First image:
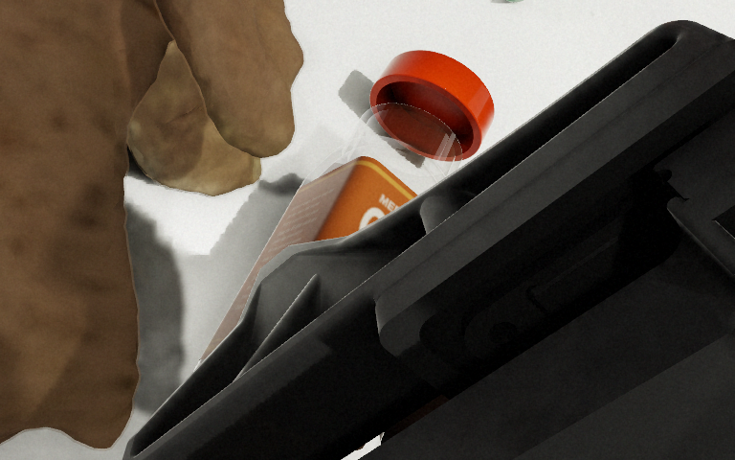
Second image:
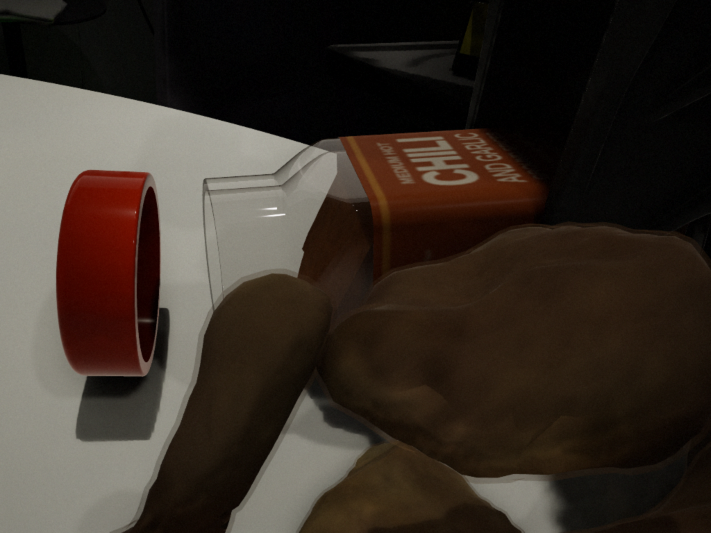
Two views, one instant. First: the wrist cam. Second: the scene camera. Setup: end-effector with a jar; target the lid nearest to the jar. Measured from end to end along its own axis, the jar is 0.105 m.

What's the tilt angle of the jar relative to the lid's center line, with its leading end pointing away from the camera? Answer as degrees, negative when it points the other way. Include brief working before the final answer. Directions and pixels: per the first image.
Leading end at [409, 144]
30 mm back along its center line: [377, 210]
If it were straight, that would be at [368, 211]
The difference has a component of 4.4 px closer to the camera
At about 1.28 px/mm, that's 4.4 / 1.28 = 3.4 mm
Its rear end leans asin(3.4 / 30) = 7° that way, so its leading end points farther from the camera
Answer: 7

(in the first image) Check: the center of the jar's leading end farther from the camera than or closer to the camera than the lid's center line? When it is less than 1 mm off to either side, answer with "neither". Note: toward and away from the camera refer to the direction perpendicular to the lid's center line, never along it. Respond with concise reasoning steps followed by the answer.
The first image: leading end at [409, 144], lid at [423, 121]
The second image: leading end at [213, 265], lid at [149, 273]
Let g be the gap along the axis, d the offset away from the first image's camera, and s the offset to the right in the first image
s ≈ -0.2 mm
In the first image it looks 9.2 mm out along the axis: 0.83 g + 0.56 d = 9.2
In the second image it looks 13.4 mm out along the axis: 0.99 g + 0.1 d + 0.07 s = 13.4
Solving: g = 14.0 mm, d = -4.3 mm
Answer: Closer

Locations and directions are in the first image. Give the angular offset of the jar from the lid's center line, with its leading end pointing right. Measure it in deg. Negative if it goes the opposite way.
-4

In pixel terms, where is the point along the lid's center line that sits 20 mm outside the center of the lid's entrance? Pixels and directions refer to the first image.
[399, 162]

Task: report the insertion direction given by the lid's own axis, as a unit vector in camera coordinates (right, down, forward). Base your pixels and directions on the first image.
[0.47, -0.79, 0.39]

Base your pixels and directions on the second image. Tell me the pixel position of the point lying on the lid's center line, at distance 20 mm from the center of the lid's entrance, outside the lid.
[241, 276]

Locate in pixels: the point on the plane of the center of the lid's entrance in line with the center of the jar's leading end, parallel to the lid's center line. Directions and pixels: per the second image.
[147, 263]

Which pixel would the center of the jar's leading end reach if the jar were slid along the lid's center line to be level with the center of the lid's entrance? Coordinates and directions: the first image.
[426, 115]
